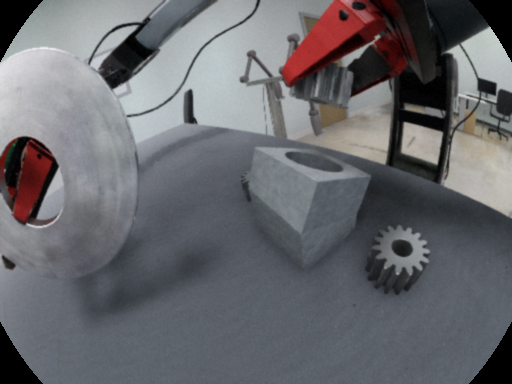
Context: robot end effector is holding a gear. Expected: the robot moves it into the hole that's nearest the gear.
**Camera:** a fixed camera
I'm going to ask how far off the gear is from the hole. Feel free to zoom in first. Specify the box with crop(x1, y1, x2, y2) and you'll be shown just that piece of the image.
crop(220, 0, 410, 190)
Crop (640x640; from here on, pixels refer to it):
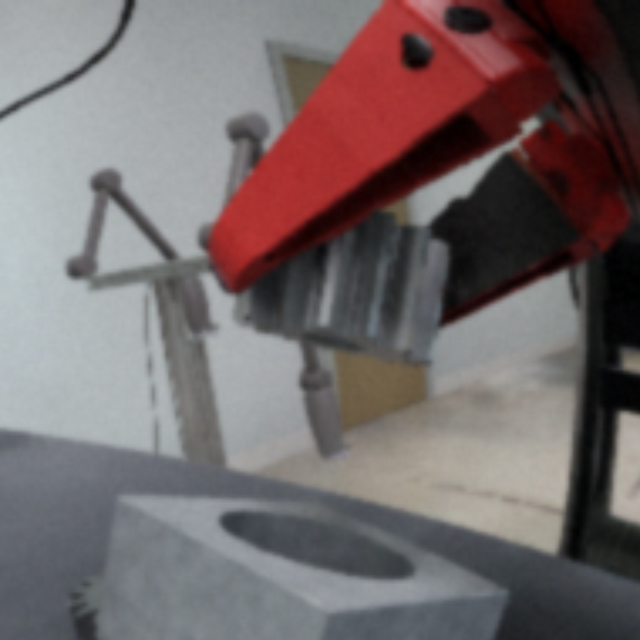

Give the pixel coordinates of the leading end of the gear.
(331, 342)

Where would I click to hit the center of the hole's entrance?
(318, 541)

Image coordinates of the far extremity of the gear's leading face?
(332, 350)

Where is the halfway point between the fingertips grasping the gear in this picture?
(296, 323)

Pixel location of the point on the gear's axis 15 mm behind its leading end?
(343, 274)

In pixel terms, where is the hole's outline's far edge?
(320, 521)

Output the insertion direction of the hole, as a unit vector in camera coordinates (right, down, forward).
[-0.15, 0.89, 0.43]

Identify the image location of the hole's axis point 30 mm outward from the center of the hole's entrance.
(350, 402)

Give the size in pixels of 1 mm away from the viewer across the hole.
1.0

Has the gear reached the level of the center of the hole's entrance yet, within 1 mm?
no

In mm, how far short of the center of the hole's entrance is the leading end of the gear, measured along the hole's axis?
42 mm

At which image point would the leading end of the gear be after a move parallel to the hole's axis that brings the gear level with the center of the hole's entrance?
(291, 528)

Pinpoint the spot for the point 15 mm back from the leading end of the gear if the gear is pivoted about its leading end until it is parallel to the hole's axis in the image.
(344, 274)

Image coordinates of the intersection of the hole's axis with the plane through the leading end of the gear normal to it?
(361, 347)

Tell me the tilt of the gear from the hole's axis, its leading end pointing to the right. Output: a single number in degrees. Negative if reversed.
1

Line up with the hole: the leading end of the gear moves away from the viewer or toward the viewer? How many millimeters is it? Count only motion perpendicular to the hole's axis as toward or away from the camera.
Unclear from this view: probably between 12 mm toward and 2 mm away. I'd look again from closer, or from another side.

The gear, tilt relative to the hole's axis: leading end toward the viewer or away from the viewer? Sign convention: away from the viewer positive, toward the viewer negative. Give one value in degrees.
-1
